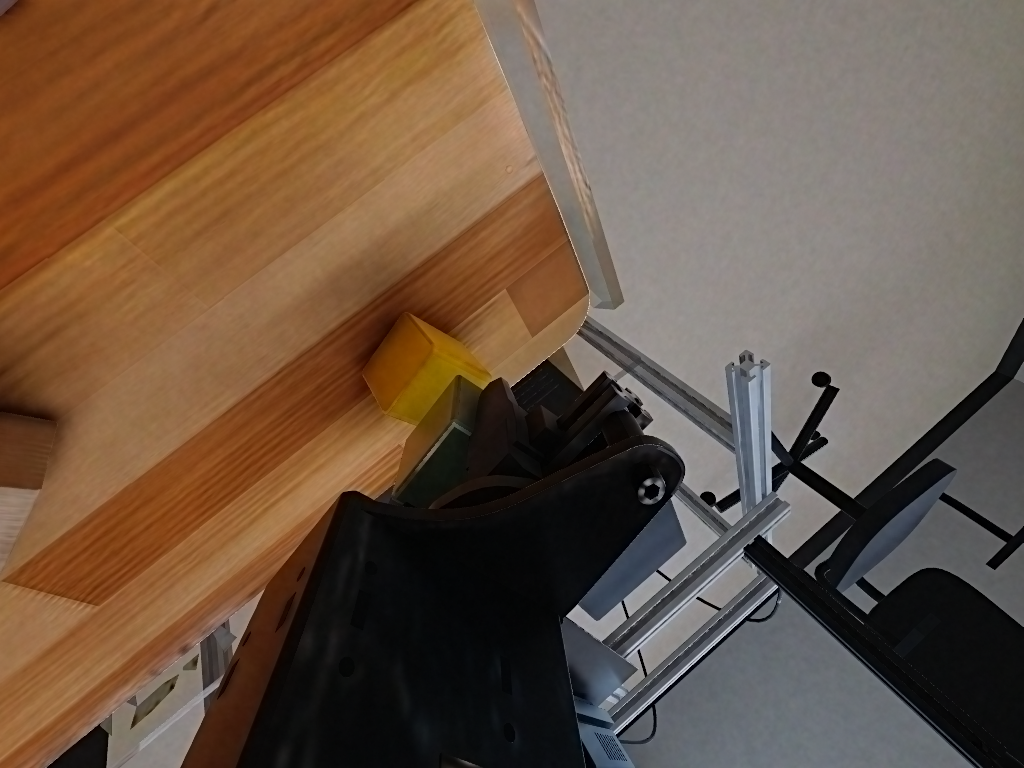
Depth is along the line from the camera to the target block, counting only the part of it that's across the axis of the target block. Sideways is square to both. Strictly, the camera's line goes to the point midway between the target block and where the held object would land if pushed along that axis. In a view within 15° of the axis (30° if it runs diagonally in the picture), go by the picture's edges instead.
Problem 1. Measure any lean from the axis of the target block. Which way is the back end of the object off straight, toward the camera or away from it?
Toward the camera, by 23.0°.
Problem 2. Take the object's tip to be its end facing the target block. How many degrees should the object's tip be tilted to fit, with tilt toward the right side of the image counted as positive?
-18.0°
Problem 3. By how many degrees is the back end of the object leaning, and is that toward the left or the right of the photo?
18.0°, toward the left.
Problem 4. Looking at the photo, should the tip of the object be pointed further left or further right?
It should be pointed further left.
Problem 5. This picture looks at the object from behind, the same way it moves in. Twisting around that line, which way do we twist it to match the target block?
Clockwise.
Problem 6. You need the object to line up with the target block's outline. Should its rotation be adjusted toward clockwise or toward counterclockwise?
It should be adjusted toward clockwise.
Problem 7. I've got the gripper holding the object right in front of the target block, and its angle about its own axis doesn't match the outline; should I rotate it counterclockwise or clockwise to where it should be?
Rotate it 2.7° clockwise.
